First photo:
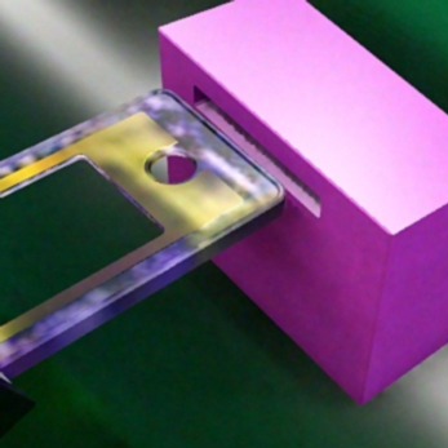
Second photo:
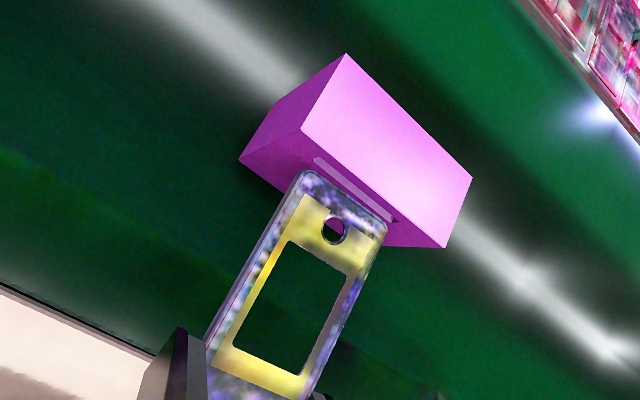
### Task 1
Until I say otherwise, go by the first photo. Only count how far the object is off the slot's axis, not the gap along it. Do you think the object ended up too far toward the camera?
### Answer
No
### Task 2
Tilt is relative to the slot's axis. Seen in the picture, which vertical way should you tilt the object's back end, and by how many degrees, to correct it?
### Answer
Up, 3°
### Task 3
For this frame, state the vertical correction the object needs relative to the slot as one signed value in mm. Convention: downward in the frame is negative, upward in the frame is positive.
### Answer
-4.2 mm
